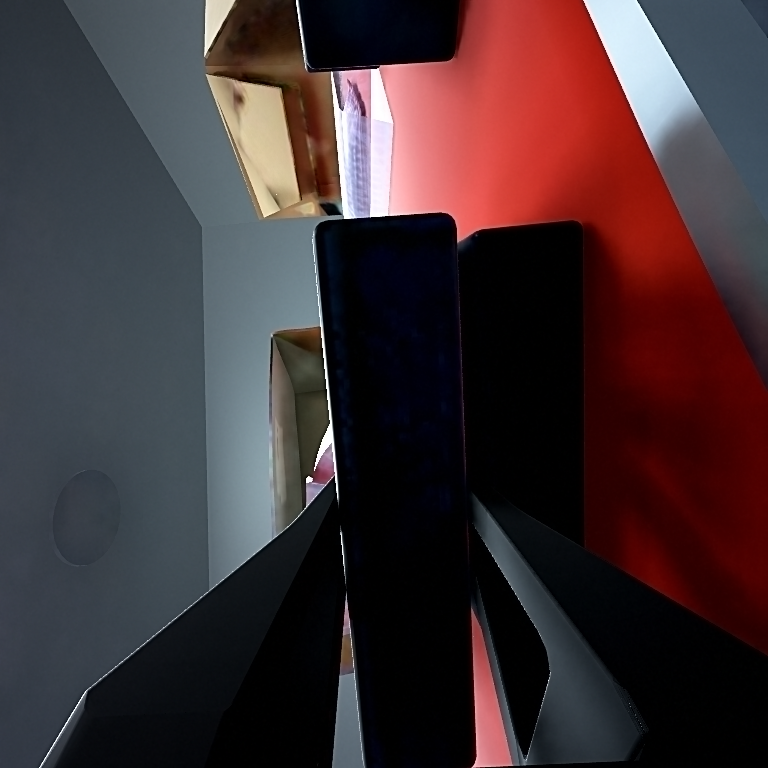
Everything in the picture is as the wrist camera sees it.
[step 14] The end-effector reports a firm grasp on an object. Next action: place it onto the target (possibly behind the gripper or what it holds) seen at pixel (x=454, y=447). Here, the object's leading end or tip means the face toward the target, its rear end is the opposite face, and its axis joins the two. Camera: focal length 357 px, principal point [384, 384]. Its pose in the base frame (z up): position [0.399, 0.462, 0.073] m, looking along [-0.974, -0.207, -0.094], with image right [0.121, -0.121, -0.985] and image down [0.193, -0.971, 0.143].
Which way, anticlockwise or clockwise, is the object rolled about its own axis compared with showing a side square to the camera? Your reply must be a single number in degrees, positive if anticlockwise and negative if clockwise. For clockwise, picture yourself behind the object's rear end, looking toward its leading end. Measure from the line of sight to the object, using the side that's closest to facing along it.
-23

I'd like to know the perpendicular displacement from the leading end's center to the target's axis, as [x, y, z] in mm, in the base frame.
[-20.3, 0.0, 0.0]

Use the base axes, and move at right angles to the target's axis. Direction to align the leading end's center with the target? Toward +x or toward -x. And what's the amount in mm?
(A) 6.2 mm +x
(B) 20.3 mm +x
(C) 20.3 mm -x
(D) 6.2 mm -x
C

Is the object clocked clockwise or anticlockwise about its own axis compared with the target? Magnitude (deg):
3° anticlockwise

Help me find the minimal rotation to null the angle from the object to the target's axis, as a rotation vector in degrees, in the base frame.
[3, 6, 0]

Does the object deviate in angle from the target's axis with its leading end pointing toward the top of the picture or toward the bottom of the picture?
Down

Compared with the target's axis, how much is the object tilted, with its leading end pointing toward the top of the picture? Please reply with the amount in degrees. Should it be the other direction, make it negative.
-5

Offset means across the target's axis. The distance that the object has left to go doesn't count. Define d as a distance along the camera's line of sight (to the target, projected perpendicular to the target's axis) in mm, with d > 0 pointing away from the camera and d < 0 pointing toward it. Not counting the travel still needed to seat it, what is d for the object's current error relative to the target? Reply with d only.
-18.4

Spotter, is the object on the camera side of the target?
Yes

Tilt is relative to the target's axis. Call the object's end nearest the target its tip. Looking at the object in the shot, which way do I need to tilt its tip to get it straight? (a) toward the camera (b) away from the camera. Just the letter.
b

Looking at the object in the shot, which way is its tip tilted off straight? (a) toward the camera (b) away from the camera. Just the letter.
a

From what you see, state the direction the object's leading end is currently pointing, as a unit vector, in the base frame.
[0.10, -0.05, -0.99]

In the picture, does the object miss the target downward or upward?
It misses downward in the picture.

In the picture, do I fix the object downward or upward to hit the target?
Fix it upward in the picture.

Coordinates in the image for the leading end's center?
[445, 472]

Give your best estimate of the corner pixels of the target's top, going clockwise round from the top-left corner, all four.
[417, 265], [471, 232], [501, 679], [445, 553]

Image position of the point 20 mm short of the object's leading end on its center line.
[389, 476]

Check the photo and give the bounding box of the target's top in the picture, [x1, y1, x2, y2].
[417, 232, 501, 679]

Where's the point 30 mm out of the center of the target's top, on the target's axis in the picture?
[382, 458]

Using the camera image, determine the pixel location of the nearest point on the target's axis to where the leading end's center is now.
[431, 451]

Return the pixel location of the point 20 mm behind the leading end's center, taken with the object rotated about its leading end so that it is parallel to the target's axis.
[390, 481]

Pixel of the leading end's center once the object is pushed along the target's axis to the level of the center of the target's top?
[472, 467]

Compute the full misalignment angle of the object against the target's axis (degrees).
7
